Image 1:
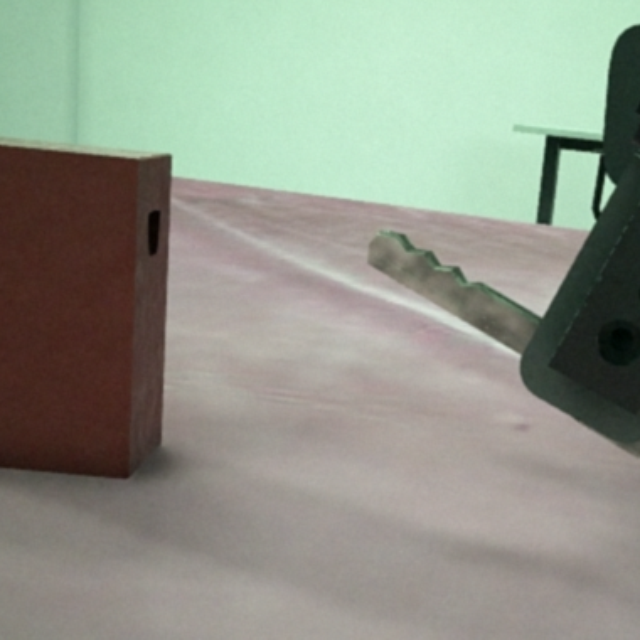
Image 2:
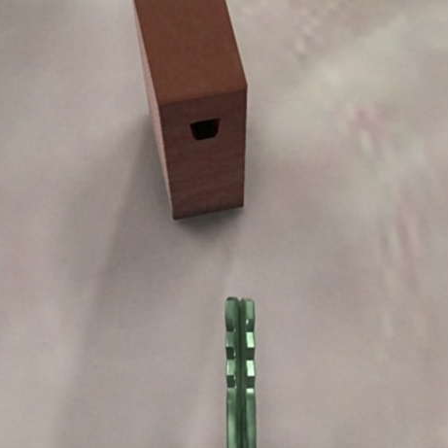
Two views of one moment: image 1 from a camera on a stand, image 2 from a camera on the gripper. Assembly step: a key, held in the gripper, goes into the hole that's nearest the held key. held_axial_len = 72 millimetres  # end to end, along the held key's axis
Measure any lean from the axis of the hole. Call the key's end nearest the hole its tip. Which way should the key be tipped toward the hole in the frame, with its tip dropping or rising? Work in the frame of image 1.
dropping

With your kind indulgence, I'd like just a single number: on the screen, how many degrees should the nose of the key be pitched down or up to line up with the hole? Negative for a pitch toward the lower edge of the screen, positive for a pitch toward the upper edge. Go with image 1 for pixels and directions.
-25°

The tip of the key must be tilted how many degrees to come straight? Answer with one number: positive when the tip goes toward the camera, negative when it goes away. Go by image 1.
+8°

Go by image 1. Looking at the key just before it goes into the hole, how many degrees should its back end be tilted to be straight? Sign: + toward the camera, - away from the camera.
-8°

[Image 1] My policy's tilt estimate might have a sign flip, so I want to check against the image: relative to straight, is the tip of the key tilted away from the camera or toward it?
The tip is tilted away from the camera.

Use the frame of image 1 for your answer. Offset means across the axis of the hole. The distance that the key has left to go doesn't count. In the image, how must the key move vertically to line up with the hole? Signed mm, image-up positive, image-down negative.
-2 mm

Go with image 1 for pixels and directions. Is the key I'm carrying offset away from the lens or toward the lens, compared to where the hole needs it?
It's offset toward the lens.

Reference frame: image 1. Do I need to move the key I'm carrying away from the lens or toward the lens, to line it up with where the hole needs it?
I need to move it away from the lens.

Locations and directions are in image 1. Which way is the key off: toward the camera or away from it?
Toward the camera, 1 mm.
